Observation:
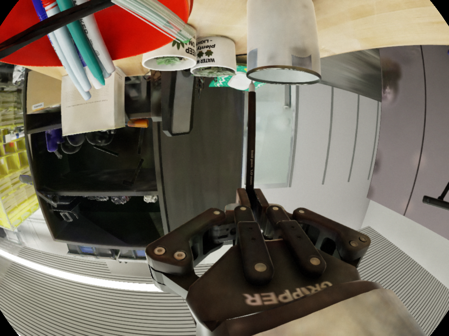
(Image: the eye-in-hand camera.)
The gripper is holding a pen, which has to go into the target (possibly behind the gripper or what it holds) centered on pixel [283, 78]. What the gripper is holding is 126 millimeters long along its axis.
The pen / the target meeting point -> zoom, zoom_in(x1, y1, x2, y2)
zoom_in(100, 0, 330, 230)
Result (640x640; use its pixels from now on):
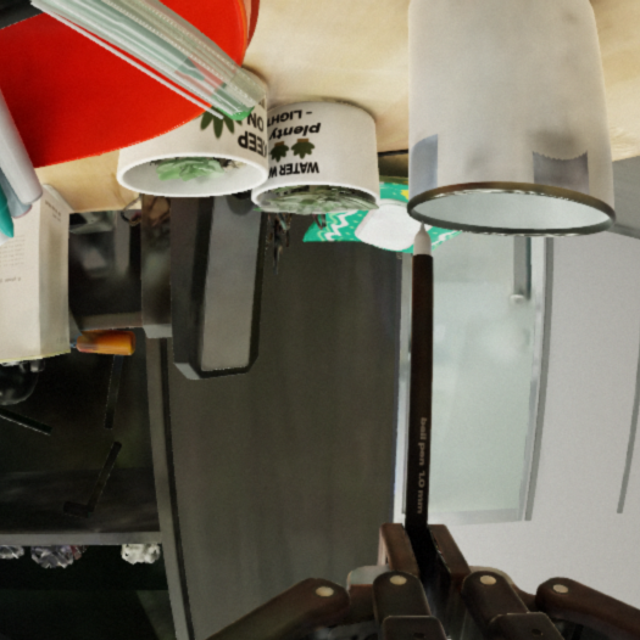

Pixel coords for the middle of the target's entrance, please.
(511, 217)

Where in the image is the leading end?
(422, 220)

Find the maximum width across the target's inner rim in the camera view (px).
198 px

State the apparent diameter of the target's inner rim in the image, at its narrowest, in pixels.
43 px

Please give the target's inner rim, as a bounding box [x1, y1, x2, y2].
[412, 191, 610, 236]

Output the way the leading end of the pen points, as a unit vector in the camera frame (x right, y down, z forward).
[0.04, -1.00, 0.01]

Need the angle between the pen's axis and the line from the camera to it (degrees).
61 degrees

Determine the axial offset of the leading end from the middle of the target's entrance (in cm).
0.27 cm

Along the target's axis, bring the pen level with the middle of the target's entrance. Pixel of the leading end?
(422, 213)

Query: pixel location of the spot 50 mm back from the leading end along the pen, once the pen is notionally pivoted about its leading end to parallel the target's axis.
(420, 359)

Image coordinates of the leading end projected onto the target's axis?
(511, 225)

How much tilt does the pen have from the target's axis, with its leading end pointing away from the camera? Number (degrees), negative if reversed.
16

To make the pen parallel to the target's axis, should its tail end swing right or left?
left
